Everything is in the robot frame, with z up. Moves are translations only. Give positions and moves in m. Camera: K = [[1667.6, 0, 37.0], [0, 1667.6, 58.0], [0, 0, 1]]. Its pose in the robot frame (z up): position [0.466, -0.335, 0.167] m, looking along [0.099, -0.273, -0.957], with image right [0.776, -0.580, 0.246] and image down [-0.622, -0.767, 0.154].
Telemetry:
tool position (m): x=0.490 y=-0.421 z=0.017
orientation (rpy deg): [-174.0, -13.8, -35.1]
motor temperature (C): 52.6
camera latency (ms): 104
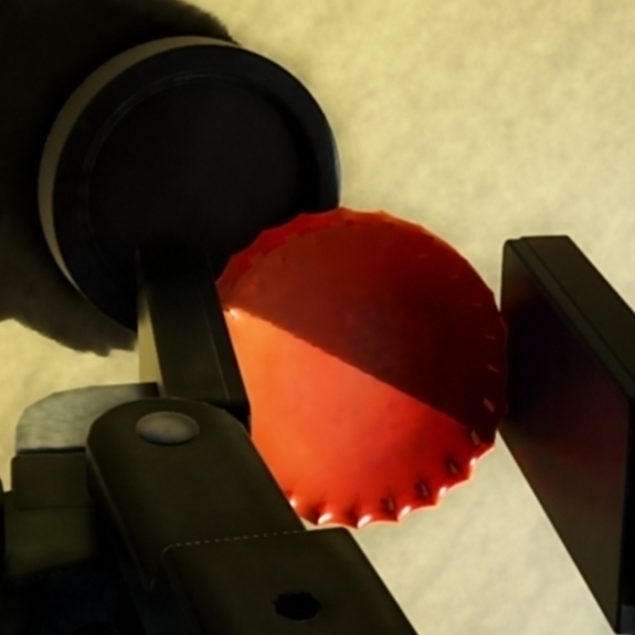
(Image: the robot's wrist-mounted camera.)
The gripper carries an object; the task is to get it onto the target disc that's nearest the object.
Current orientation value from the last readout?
[-174.0, -13.8, -35.1]
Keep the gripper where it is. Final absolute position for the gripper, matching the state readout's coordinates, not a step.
x=0.490 y=-0.421 z=0.017
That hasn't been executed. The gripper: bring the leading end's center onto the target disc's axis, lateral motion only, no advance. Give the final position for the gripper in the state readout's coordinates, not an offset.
x=0.489 y=-0.401 z=0.017
